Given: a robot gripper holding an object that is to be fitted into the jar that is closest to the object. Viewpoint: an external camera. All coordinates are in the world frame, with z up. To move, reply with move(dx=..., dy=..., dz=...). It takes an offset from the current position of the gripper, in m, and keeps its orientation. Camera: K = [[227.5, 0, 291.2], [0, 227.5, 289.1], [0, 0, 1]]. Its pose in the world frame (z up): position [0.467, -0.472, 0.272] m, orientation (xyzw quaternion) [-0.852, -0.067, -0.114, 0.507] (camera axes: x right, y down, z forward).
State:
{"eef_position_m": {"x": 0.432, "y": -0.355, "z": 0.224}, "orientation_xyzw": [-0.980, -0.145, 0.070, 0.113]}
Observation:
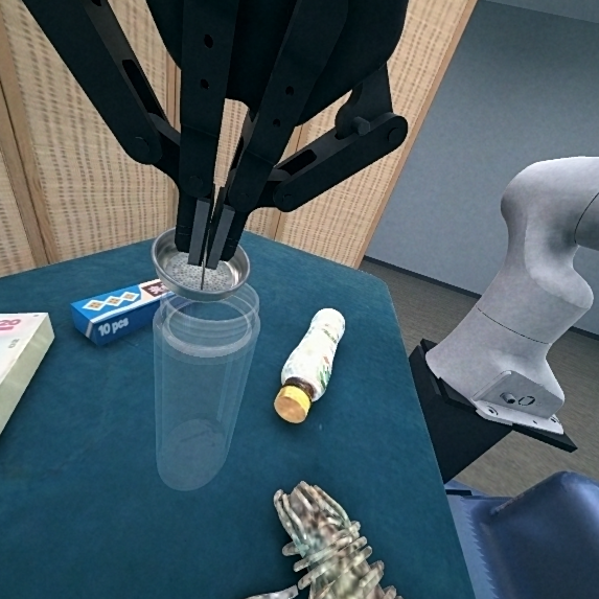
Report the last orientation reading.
[-0.980, -0.145, 0.070, 0.113]
